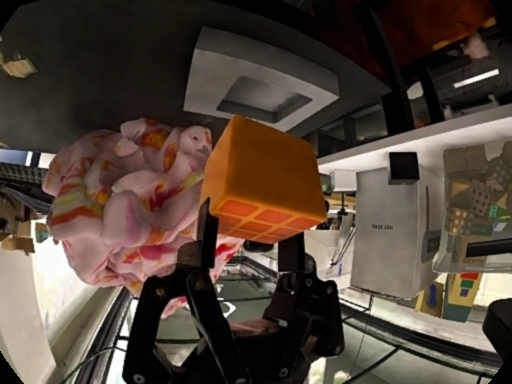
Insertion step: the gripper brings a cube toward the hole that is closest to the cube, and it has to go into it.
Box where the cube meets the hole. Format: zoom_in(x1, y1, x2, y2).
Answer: zoom_in(170, 40, 410, 280)
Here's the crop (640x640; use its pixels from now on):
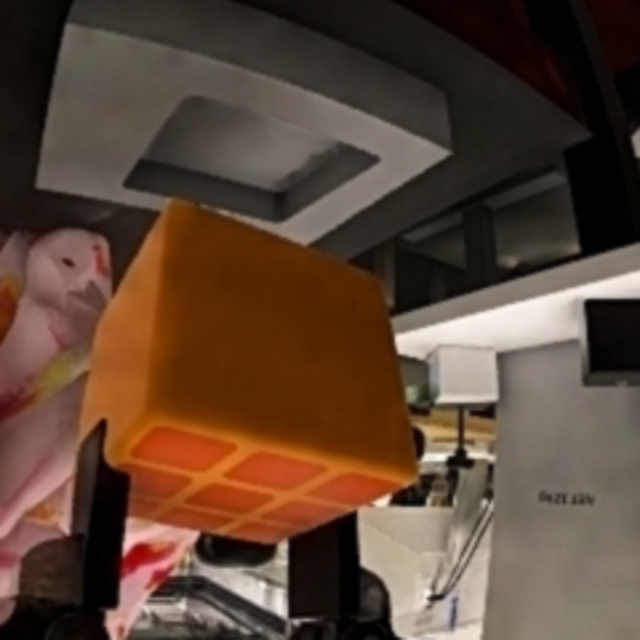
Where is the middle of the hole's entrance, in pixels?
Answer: (242, 169)
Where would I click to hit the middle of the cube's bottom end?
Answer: (230, 298)
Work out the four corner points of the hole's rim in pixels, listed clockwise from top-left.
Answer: (172, 88), (383, 157), (289, 227), (122, 187)
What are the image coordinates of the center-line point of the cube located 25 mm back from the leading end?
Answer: (224, 377)
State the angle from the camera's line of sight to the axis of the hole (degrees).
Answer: 59°
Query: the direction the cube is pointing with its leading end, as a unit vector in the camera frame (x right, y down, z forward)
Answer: [0.06, -0.86, 0.50]
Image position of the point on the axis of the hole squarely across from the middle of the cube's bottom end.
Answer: (232, 304)
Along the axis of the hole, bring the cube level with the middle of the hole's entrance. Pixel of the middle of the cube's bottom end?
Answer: (241, 159)
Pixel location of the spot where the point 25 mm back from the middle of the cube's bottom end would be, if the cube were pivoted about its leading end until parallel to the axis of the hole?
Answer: (223, 391)
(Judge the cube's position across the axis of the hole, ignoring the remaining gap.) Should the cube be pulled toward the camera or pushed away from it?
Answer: pushed
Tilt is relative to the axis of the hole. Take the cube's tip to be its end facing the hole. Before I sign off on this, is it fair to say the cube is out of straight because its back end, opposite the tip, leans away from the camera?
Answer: No
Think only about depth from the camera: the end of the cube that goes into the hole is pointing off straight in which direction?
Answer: Away from the camera
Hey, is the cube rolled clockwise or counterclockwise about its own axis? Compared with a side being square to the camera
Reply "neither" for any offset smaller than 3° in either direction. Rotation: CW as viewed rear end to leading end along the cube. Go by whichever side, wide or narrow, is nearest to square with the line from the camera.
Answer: Clockwise
